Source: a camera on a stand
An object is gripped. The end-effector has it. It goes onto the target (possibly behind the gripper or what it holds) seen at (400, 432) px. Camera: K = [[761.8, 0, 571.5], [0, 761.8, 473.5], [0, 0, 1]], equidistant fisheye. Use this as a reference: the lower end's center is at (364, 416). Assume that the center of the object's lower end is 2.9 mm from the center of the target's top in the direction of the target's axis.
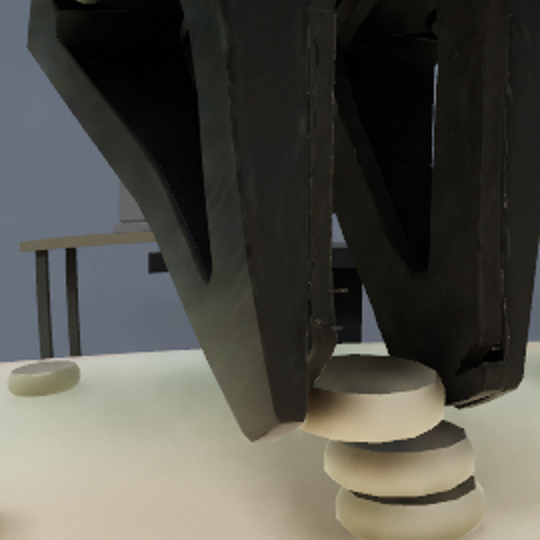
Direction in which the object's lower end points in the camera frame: [-0.12, 0.92, 0.38]
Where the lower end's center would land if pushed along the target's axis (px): (364, 443)
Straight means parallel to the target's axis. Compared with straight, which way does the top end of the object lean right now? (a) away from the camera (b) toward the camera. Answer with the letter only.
b
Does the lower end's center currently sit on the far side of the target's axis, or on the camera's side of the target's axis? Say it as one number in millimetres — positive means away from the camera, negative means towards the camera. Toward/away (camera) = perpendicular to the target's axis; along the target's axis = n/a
-3.9
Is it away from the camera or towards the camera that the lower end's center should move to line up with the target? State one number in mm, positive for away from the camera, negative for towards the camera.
+3.9
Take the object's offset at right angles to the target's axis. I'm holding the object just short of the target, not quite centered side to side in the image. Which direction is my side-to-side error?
Leftward.
